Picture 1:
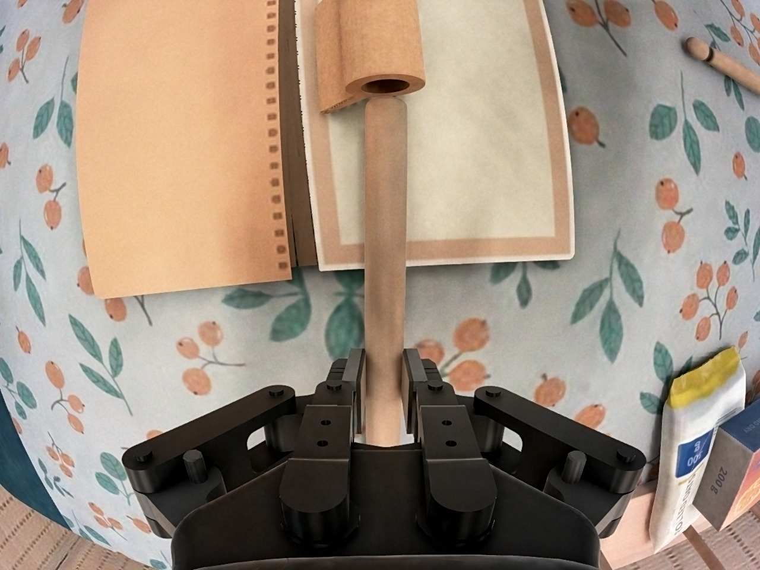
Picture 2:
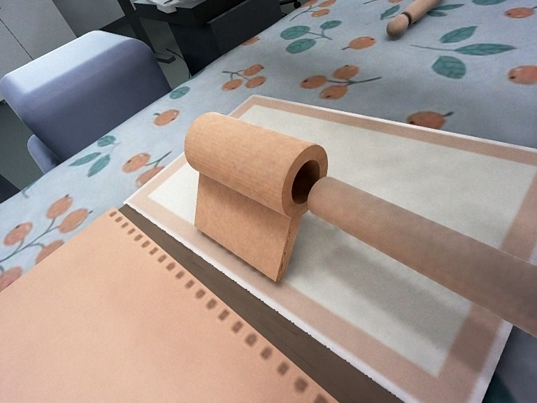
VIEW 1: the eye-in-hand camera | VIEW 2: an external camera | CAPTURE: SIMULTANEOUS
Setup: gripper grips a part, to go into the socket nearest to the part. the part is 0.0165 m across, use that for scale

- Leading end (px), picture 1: [386, 97]
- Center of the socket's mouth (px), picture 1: [385, 86]
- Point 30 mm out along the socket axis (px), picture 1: [390, 160]
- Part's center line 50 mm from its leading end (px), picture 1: [385, 220]
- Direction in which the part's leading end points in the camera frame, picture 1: [0.01, -0.97, -0.23]
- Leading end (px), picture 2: [315, 192]
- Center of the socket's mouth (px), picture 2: [306, 182]
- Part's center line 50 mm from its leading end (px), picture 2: [442, 254]
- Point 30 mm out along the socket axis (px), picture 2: [376, 211]
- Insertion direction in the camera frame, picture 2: [-0.74, -0.37, 0.57]
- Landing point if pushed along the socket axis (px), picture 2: [308, 189]
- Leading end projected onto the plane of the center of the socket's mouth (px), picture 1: [385, 89]
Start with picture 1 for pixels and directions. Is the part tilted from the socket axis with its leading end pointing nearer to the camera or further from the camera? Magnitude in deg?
Further, 1°
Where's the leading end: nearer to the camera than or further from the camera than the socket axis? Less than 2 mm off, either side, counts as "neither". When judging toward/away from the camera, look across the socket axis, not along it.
Further
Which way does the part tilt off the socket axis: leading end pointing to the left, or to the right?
Right
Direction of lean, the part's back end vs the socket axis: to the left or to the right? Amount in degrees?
Left, 4°
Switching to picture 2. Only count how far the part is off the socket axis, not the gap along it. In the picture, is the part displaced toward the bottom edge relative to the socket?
Yes
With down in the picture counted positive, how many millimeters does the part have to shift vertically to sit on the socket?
-2.2 mm
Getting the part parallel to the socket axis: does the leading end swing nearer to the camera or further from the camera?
Nearer
